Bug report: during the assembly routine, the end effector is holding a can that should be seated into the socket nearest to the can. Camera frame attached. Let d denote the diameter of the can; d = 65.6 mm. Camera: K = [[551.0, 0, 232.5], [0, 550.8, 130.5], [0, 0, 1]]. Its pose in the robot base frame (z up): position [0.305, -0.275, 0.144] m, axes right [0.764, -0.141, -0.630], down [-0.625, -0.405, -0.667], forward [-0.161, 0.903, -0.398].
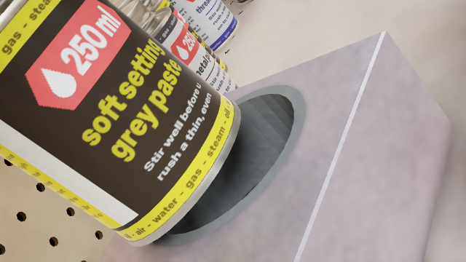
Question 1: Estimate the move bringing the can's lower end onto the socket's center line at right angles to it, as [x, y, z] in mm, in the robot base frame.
[12.0, 7.3, 0.0]
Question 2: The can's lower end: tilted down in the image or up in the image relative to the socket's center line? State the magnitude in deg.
up, 7°
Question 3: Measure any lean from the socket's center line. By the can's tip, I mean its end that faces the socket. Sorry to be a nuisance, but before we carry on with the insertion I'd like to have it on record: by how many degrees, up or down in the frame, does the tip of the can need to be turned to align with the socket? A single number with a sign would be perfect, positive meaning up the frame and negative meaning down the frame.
-7°
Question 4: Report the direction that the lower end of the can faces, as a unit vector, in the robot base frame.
[0.14, -0.05, -0.99]
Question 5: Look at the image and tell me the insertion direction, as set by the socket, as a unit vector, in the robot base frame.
[0.00, 0.00, -1.00]
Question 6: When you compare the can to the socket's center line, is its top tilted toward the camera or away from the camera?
away
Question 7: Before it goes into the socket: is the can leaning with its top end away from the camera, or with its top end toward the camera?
away
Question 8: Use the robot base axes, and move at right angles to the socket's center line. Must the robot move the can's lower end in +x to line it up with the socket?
yes
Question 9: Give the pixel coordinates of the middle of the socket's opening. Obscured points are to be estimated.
(219, 159)
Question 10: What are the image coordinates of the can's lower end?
(182, 171)
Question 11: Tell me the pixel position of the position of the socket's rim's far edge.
(194, 137)
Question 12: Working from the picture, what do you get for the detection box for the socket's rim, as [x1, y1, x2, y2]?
[152, 93, 294, 234]
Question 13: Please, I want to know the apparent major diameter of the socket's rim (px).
183 px
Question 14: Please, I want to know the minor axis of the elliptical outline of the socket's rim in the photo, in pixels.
77 px
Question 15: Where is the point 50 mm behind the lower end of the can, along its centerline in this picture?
(73, 90)
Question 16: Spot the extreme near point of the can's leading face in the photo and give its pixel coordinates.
(201, 196)
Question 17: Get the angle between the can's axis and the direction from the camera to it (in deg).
73°
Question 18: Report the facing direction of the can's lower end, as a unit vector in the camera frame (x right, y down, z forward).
[0.74, 0.59, 0.33]
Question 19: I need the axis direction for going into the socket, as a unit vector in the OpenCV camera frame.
[0.63, 0.67, 0.40]
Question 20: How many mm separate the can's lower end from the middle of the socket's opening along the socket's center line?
9.4 mm
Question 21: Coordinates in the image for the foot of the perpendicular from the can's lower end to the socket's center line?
(204, 143)
